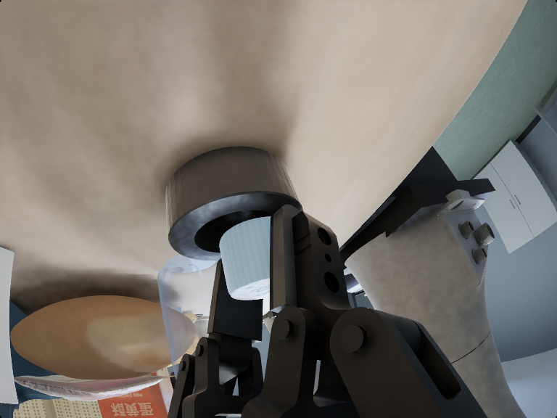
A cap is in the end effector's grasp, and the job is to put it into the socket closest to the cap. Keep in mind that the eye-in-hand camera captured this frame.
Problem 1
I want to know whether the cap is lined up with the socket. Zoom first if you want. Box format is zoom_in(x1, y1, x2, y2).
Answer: zoom_in(150, 160, 380, 390)
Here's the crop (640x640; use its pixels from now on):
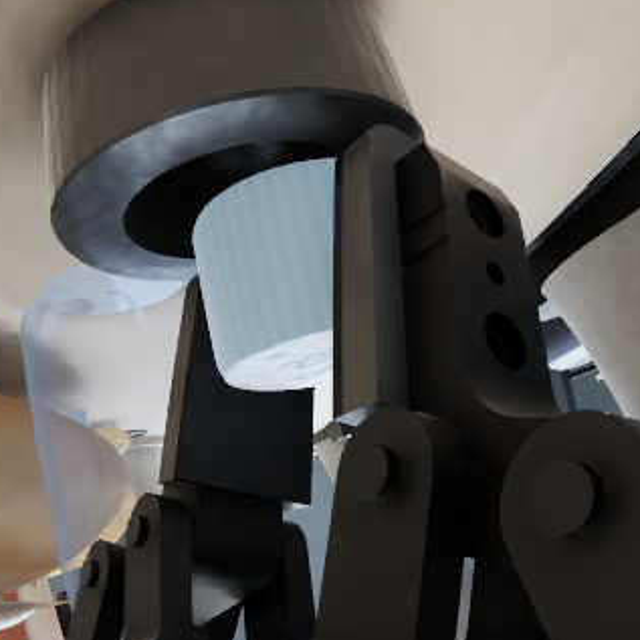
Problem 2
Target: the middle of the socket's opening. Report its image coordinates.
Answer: (244, 208)
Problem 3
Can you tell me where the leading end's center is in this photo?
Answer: (304, 217)
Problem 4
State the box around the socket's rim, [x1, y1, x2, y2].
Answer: [123, 140, 362, 258]
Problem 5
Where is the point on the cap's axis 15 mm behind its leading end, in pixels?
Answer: (326, 311)
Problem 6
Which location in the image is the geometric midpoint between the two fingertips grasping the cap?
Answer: (324, 266)
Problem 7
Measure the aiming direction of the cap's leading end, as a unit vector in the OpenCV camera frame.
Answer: [-0.23, -0.82, 0.52]
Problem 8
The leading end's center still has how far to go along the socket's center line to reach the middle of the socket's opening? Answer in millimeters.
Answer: 3 mm
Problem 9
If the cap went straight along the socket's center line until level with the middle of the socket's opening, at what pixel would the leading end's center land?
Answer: (299, 199)
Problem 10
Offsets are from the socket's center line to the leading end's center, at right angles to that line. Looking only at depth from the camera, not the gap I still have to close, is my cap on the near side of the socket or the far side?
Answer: It's on the far side.
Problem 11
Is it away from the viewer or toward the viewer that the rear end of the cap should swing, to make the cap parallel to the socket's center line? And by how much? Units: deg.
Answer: Away, 3°
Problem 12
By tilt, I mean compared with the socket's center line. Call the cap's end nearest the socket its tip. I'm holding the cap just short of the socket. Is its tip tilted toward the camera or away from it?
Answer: Away from the camera.
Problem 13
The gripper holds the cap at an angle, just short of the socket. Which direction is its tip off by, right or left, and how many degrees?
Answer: Right, 3 degrees
